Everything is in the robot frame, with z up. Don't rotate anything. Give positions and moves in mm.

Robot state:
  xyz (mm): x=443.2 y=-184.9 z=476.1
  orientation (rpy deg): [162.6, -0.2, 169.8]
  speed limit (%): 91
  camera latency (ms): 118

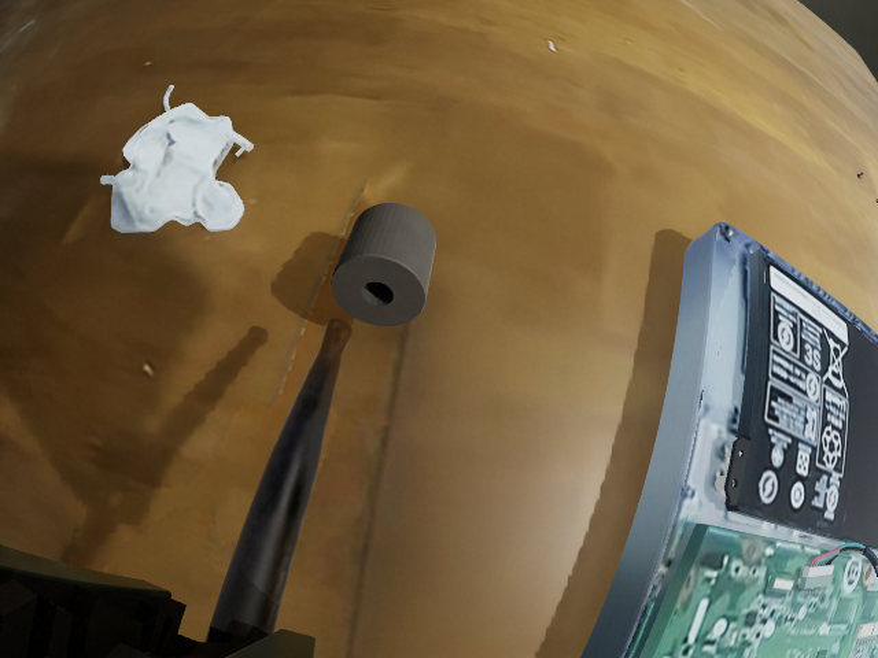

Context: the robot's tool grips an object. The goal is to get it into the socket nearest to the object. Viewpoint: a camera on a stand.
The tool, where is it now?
x=443.2 y=-184.9 z=476.1

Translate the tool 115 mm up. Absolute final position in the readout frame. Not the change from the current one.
x=443.2 y=-184.9 z=591.1

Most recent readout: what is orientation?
[162.6, -0.2, 169.8]
